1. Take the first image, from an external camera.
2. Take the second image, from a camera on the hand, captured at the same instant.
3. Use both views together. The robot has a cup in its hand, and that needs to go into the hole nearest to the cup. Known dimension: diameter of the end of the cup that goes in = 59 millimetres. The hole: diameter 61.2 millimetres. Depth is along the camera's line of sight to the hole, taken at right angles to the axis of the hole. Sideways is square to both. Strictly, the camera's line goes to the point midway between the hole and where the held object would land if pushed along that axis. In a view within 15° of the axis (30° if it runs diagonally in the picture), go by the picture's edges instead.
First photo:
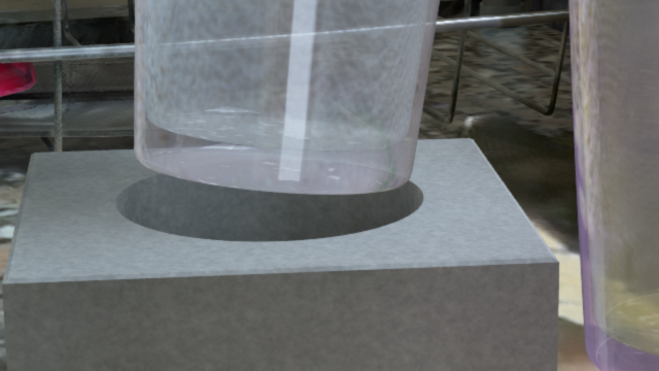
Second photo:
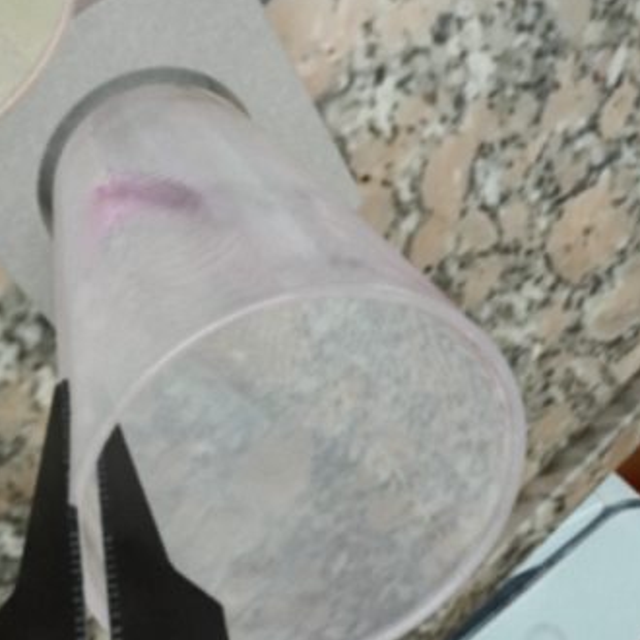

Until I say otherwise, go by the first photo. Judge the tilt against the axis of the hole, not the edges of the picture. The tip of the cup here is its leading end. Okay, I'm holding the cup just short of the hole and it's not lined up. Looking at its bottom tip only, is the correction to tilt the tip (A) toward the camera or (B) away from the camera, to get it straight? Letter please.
B

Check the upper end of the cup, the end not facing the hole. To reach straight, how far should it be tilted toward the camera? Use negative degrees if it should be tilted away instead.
6°

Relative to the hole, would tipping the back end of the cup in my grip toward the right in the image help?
No

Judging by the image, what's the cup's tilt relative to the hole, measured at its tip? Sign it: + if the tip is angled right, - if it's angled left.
-6°
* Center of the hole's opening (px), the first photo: (269, 197)
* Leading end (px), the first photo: (272, 172)
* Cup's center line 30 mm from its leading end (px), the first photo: (285, 21)
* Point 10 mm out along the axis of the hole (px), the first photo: (268, 148)
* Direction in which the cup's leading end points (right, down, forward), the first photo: [-0.09, 0.98, 0.15]
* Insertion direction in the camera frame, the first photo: [0.01, 0.97, 0.26]
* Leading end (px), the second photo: (161, 183)
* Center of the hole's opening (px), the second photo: (153, 178)
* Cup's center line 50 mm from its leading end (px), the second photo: (205, 278)
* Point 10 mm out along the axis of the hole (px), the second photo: (166, 194)
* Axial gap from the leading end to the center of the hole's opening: 0.53 cm
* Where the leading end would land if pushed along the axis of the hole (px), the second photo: (154, 175)
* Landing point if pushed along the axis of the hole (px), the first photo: (272, 198)

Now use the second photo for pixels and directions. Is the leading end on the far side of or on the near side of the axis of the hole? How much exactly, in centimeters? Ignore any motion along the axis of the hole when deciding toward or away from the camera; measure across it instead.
Near side, 0.05 cm
